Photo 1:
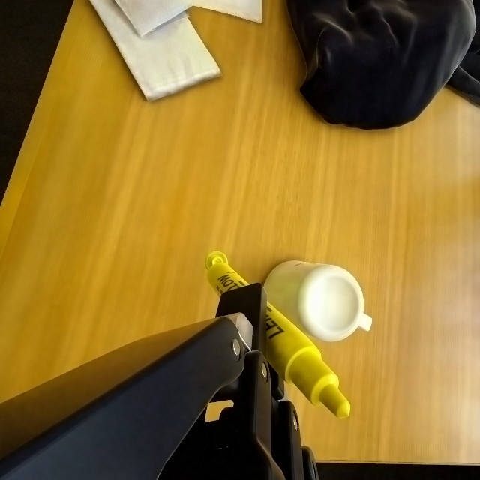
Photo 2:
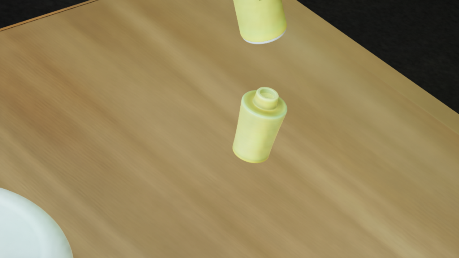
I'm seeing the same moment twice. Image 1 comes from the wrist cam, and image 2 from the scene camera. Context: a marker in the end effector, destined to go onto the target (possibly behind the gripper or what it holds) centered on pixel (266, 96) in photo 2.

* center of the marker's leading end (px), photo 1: (218, 274)
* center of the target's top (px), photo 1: (217, 262)
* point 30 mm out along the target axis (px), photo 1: (222, 260)
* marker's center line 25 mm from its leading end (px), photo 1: (232, 289)
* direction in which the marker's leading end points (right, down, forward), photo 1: [-0.40, -0.22, 0.89]
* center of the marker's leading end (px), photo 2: (264, 32)
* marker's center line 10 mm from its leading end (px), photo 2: (259, 10)
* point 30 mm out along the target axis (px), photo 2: (285, 34)
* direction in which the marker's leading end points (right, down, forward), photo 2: [0.20, 0.80, 0.57]
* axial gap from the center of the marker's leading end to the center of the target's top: 25 mm
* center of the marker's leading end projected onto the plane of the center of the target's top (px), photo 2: (249, 83)
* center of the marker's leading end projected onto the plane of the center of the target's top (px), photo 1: (214, 274)
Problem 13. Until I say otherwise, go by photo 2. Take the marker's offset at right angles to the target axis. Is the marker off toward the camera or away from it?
away
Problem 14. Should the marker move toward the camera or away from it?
toward
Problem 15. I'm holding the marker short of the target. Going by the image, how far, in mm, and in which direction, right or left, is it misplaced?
8 mm, left
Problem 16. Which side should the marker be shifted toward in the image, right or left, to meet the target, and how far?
Right, 8 mm
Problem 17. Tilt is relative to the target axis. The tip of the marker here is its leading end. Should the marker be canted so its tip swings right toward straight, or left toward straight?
Left
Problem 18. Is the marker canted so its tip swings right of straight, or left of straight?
Right
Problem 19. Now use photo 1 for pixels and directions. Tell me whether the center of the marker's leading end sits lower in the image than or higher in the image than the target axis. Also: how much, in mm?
10 mm lower
